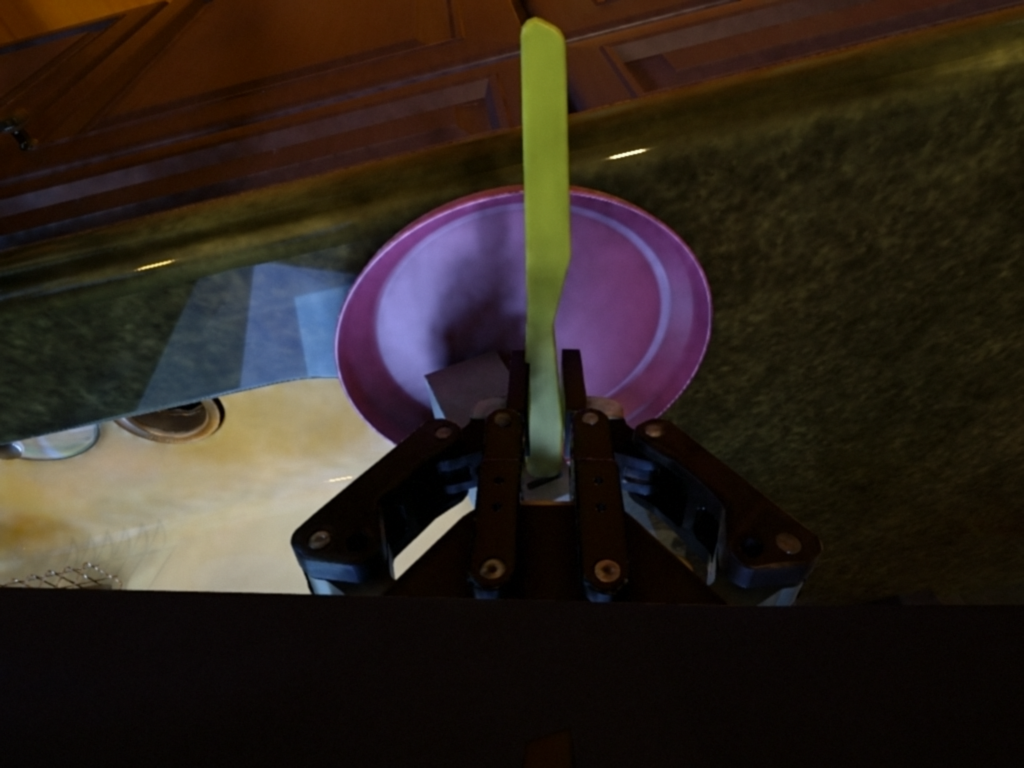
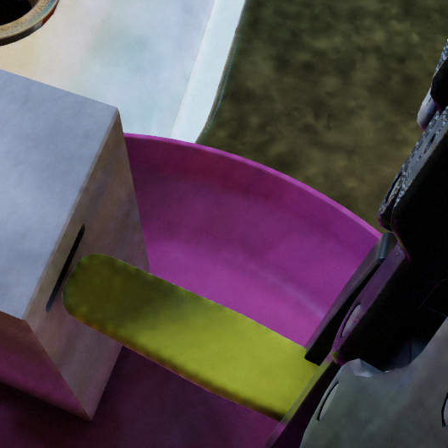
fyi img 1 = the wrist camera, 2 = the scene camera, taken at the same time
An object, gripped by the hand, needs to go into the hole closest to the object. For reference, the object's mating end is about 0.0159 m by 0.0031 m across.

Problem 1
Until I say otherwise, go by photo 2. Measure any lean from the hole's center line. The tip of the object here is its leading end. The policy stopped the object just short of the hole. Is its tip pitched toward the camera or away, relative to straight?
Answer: Its tip is pitched toward the camera.

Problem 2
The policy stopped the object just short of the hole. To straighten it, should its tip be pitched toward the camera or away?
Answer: Its tip should be pitched away from the camera.

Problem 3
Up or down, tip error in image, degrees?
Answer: Up 5°

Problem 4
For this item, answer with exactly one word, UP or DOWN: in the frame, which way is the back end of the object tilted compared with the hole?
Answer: DOWN

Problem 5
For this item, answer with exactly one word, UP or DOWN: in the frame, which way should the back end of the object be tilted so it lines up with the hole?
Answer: UP

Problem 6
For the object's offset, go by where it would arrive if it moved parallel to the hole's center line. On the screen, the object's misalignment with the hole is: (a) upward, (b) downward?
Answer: (b) downward

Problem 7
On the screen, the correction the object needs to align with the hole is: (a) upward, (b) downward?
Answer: (a) upward

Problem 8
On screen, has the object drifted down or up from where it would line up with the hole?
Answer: Down

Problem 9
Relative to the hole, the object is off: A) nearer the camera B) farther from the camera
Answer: B

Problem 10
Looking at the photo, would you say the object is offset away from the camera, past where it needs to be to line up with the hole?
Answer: Yes
